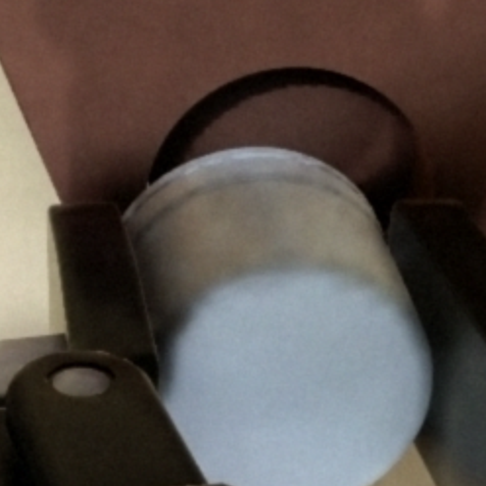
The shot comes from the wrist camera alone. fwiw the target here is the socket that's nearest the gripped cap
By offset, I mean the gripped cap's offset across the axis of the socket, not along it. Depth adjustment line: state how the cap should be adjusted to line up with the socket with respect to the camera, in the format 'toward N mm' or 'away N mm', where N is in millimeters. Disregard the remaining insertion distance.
toward 5 mm
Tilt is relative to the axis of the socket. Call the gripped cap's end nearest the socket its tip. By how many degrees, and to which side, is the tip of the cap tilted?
5.5° to the left
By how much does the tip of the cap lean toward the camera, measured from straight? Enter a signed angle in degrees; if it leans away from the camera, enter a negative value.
7.2°
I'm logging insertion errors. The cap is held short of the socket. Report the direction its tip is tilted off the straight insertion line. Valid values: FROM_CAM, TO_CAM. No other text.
TO_CAM
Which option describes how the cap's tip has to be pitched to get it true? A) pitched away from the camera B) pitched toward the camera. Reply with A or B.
A
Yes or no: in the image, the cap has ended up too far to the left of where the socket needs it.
Yes
